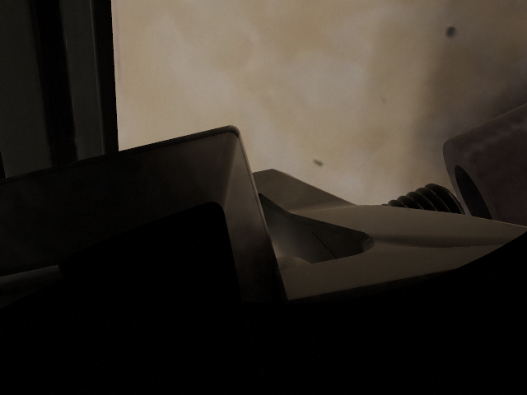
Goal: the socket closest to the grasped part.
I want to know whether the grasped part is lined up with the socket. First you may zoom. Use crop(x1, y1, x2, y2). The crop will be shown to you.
crop(357, 140, 527, 310)
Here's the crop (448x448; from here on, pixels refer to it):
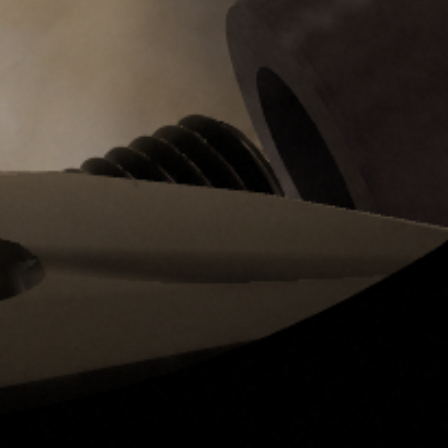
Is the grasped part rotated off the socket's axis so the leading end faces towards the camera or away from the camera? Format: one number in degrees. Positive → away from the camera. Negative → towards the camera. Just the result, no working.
+15
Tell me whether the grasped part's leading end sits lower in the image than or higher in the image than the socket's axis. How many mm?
0.2 mm higher
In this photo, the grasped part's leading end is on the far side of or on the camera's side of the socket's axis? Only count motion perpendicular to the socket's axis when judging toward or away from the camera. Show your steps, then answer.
Leading end at (248, 191), socket at (309, 167)
Gap along the axis ≈ 6.9 mm
Pushed straight in, it lands at (337, 151)
Its miss has a component of 31.8 px towards the camera
Scale that way ≈ 2.96 px/mm
Offset = 31.8 / 2.96 = 10.7 mm
Answer: camera's side
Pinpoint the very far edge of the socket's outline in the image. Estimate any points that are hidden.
(289, 176)
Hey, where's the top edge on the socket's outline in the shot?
(259, 67)
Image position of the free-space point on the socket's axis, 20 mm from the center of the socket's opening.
(74, 271)
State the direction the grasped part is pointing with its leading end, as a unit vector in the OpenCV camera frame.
[0.91, -0.38, 0.15]
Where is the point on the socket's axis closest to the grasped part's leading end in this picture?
(228, 203)
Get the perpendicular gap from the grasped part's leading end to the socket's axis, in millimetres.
10.8
